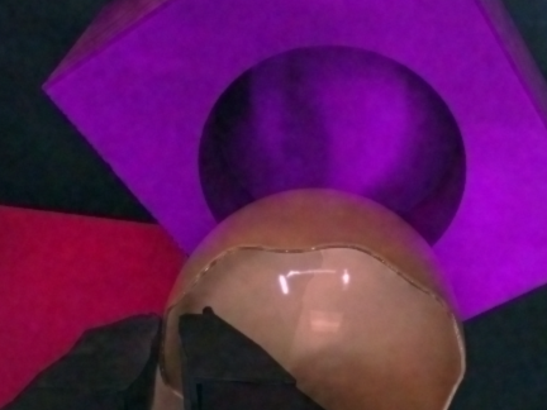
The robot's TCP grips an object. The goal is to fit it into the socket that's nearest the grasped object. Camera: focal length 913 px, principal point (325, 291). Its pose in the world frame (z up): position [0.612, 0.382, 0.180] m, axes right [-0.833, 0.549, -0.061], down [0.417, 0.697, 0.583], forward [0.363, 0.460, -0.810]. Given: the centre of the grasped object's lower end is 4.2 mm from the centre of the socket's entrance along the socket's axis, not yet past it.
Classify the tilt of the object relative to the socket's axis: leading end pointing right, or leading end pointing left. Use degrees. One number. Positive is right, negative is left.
0
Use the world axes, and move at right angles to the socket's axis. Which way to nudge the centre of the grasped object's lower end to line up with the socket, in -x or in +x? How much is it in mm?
-x, 6.9 mm
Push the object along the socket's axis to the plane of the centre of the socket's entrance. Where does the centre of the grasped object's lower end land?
(326, 231)
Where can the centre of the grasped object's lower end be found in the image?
(324, 244)
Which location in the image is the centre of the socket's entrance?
(331, 174)
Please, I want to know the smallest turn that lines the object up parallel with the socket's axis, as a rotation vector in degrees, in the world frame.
[3, -3, 0]
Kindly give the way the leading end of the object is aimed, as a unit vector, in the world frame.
[-0.05, -0.06, -1.00]
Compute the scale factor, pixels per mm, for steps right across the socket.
6.0
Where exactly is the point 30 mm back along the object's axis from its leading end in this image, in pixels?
(309, 369)
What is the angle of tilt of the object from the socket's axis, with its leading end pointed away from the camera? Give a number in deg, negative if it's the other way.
-5
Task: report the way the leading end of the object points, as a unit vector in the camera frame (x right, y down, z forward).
[0.07, -0.64, 0.76]
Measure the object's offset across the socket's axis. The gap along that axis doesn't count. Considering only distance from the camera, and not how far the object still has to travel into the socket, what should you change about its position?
Move it closer to the camera
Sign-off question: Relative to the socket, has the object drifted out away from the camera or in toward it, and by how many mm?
Out away from the camera, 11.3 mm
